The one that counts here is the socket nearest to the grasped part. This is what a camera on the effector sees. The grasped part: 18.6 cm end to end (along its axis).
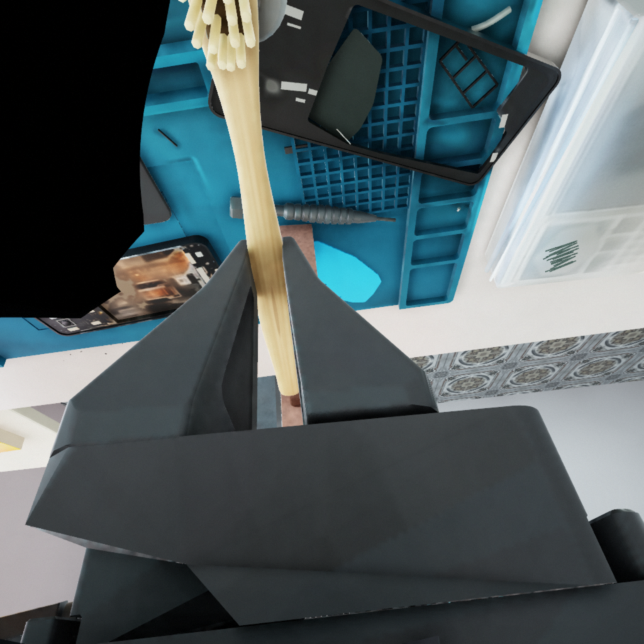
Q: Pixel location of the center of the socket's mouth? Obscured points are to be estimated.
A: (302, 399)
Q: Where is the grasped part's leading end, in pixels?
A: (290, 393)
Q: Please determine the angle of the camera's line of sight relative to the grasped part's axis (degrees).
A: 24
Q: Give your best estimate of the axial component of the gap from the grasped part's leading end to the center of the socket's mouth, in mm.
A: 6.7
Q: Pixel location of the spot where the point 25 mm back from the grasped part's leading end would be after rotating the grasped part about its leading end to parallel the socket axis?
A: (287, 371)
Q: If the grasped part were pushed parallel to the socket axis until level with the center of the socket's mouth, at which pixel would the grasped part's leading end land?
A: (291, 398)
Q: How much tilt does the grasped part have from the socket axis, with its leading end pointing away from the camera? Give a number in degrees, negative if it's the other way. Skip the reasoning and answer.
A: 0
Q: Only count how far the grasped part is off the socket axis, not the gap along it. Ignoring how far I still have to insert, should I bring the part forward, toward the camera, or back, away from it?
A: I should bring it forward.
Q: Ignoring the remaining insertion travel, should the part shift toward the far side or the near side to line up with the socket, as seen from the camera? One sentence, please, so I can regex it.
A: It should shift toward the near side.
